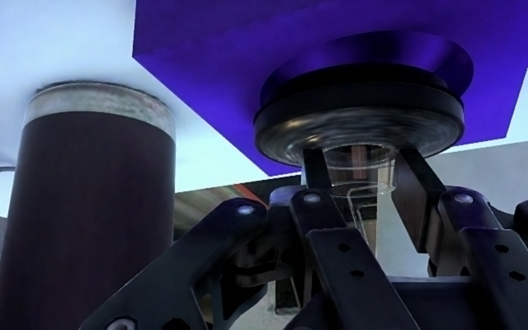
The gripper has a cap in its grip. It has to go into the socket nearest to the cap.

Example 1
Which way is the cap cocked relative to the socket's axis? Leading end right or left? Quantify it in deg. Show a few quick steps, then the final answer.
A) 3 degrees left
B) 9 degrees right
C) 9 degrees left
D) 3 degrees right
Leading end at (353, 106)
30 mm back along its center line: (357, 181)
If it were straight, that would be at (362, 179)
The difference has a component of 5.1 px left
At about 2.78 px/mm, that's 5.1 / 2.78 = 1.8 mm
Its tail end leans asin(1.8 / 30) = 3° that way, so its leading end points right
So: D
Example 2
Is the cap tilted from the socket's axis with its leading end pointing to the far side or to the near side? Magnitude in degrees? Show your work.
If it were straight, the cap would be seen about 63° from end-on
It's seen about 67° from end-on
Its tail end leans 67 - 63 = 4° to the far side, so its leading end points to the near side
So: Near side, 4 degrees
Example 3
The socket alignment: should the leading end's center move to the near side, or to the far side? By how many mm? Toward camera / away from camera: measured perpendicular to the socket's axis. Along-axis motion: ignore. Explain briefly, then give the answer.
Leading end at (353, 106), socket at (362, 96)
Gap along the axis ≈ 5.8 mm
Pushed straight in, it lands at (351, 93)
Its miss has a component of 4.5 px to the near side
Scale that way ≈ 1.22 px/mm
Offset = 4.5 / 1.22 = 3.7 mm
So: Far side, 3.7 mm
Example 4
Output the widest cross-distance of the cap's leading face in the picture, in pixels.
185 px
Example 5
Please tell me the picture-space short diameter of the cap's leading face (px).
72 px
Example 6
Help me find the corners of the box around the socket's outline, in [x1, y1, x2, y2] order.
[260, 30, 473, 138]
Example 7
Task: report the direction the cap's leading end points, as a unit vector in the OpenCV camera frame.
[0.00, -0.96, 0.27]
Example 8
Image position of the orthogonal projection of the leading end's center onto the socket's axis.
(364, 108)
